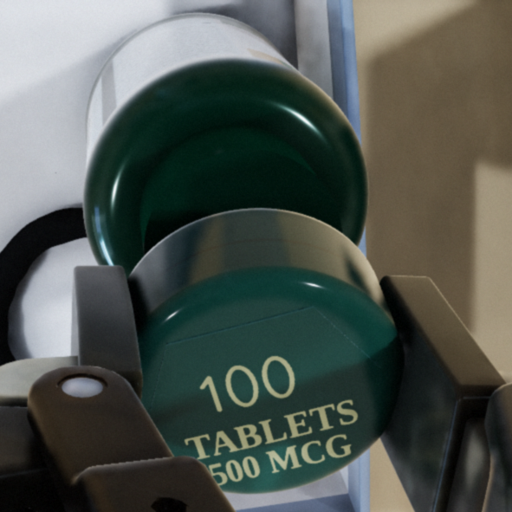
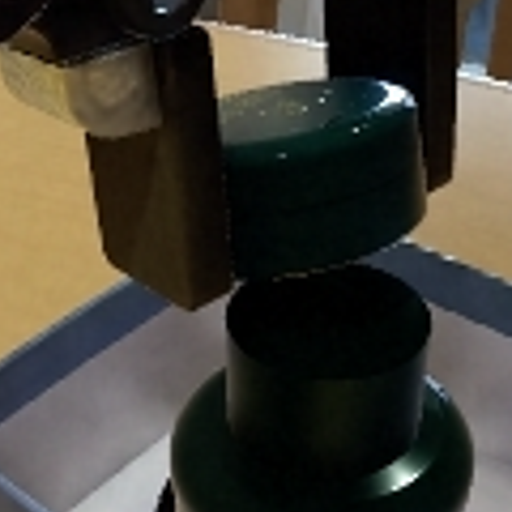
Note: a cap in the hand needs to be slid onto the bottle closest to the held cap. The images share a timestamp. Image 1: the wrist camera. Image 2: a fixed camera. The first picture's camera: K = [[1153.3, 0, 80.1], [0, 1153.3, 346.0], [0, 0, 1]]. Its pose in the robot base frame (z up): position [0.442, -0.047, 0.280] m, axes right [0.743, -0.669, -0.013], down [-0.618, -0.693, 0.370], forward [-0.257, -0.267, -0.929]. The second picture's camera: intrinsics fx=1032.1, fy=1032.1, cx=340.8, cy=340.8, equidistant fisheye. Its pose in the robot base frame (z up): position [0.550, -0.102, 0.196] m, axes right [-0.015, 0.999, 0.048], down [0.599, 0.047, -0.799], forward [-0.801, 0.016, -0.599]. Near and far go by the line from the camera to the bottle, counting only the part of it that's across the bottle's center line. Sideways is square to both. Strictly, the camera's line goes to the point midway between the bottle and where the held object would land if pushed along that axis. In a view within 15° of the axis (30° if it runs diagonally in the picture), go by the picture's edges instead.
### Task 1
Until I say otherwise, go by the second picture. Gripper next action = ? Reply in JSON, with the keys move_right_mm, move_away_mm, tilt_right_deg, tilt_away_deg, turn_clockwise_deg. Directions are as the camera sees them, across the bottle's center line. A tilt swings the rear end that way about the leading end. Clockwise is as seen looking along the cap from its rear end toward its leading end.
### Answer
{"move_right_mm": 5.5, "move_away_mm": -5.6, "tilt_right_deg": 11, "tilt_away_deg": -10, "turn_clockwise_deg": 0}
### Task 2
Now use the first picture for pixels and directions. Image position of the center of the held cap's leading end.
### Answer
(246, 320)
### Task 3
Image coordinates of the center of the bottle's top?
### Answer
(242, 247)
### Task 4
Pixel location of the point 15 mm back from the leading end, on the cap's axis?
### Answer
(258, 383)
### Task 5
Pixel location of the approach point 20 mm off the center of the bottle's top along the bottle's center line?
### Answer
(259, 288)
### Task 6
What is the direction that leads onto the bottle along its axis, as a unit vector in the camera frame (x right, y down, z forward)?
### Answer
[0.01, -0.37, 0.93]
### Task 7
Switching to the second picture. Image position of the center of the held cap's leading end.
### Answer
(295, 226)
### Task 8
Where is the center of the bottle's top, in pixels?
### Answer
(329, 315)
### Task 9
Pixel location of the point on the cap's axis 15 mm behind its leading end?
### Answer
(278, 129)
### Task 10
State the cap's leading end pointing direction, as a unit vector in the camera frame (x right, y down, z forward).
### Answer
[0.15, 0.88, 0.44]
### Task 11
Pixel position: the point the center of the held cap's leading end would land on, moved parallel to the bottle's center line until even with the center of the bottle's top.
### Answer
(294, 292)
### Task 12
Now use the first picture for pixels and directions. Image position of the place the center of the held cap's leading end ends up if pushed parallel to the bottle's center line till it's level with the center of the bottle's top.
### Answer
(237, 294)
